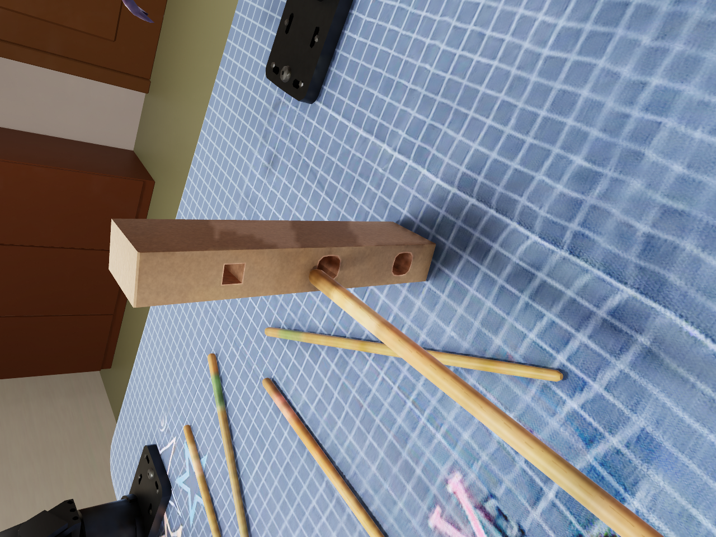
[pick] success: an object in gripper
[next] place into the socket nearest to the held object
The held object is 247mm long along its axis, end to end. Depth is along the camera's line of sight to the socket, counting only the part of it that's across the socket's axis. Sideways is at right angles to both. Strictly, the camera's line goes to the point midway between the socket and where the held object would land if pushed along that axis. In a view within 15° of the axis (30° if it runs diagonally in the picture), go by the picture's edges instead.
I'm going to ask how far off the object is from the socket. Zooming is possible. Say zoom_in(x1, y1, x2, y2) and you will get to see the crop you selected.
zoom_in(250, 240, 360, 350)
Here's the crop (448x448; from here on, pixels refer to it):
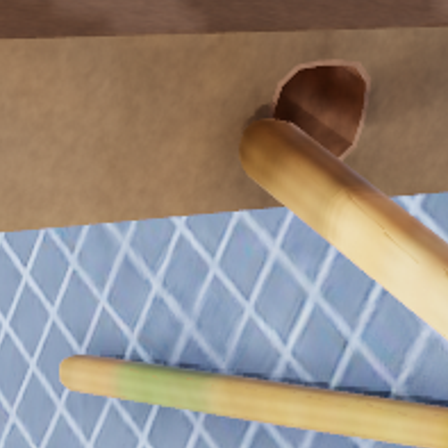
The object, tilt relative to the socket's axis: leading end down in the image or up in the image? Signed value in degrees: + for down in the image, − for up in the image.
-1
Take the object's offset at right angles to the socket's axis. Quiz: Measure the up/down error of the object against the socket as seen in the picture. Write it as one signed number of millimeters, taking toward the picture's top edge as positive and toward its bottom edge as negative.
-6 mm
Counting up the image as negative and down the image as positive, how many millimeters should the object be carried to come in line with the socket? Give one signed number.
-6 mm
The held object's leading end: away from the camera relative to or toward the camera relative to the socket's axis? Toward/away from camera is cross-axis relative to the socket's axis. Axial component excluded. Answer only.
toward
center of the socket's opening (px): (318, 115)
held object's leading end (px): (257, 139)
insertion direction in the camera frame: [-0.59, -0.39, 0.71]
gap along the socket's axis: 1 mm
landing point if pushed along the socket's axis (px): (252, 135)
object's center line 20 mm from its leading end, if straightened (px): (355, 213)
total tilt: 1 degree
